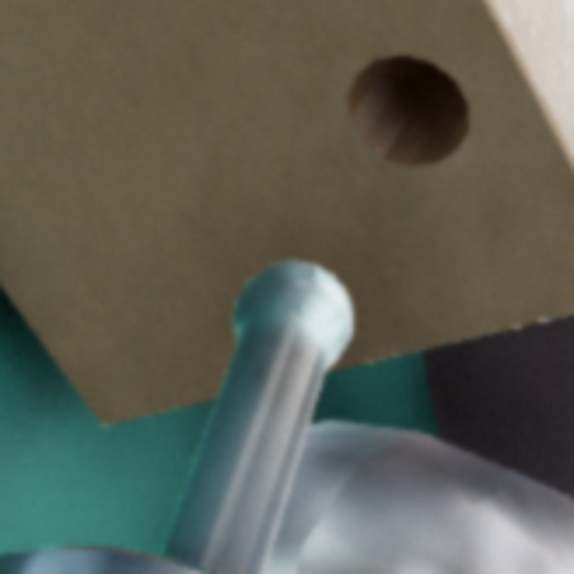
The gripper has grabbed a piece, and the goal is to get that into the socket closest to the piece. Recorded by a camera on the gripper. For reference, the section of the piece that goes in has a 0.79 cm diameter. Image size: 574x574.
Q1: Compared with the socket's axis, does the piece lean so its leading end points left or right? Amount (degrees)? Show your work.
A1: Leading end at (305, 281)
20 mm back along its center line: (228, 512)
If it were straight, that would be at (183, 480)
The difference has a component of 55.8 px right
At about 17.31 px/mm, that's 55.8 / 17.31 = 3.2 mm
Its back end leans asin(3.2 / 20) = 9° that way, so its leading end points left
Answer: 9° left
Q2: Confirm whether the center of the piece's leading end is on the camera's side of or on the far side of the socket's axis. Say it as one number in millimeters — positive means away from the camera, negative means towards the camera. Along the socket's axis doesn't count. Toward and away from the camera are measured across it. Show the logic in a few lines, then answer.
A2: Leading end at (305, 281), socket at (407, 112)
Gap along the axis ≈ 20.9 mm
Pushed straight in, it lands at (403, 121)
Its miss has a component of 10.1 px away from the camera
Scale that way ≈ 11.23 px/mm
Offset = 10.1 / 11.23 = 0.9 mm
Answer: 0.9
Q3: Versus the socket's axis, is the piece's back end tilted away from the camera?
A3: yes
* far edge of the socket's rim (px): (379, 156)
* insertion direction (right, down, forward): [0.45, -0.62, 0.64]
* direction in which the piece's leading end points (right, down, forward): [0.32, -0.72, 0.62]
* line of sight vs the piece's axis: 45°
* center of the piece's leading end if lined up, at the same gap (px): (309, 271)
